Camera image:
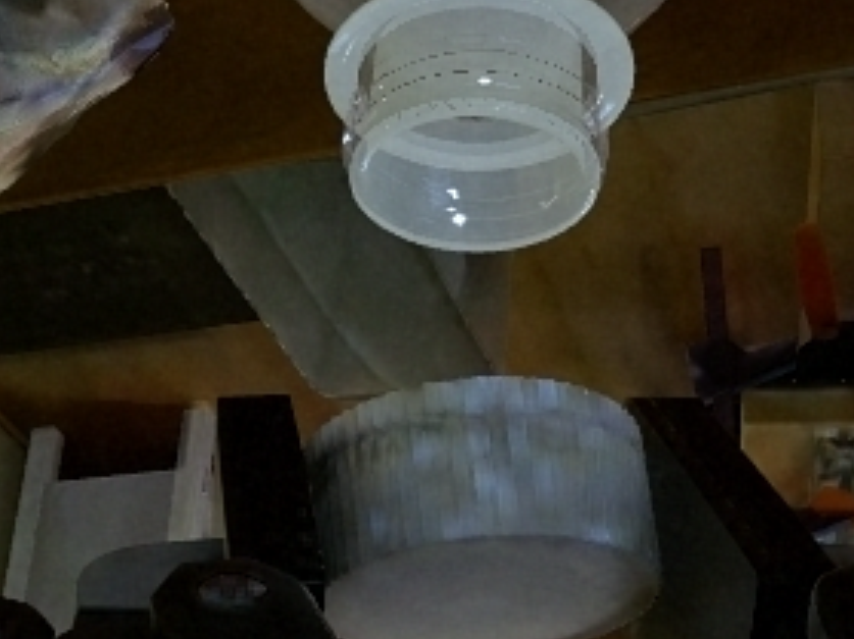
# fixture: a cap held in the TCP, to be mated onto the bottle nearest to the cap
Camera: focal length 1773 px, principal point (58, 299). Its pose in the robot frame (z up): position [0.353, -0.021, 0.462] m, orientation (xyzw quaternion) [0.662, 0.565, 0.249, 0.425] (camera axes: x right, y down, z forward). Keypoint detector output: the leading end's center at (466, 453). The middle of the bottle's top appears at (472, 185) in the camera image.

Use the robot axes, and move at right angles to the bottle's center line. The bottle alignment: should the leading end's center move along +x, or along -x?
+x

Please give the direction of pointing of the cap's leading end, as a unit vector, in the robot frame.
[-0.03, -0.15, -0.99]

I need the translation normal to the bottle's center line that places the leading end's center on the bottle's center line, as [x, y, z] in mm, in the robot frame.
[4.0, -0.6, 0.0]

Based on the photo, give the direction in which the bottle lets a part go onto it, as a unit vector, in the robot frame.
[0.00, 0.00, -1.00]

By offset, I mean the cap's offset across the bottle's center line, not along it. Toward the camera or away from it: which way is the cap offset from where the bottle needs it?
Toward

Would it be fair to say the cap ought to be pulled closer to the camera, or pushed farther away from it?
pushed

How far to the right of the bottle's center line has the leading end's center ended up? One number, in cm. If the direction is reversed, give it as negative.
0.03

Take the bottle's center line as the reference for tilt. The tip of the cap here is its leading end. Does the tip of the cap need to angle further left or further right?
Further right

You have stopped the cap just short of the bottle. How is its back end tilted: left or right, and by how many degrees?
Right, 9°
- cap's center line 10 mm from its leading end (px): (479, 555)
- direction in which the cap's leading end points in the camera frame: [0.00, -0.85, 0.52]
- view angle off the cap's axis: 64°
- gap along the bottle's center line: 3.30 cm
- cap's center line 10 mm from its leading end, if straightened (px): (462, 554)
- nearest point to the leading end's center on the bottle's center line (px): (461, 473)
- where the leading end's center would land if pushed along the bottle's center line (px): (476, 161)
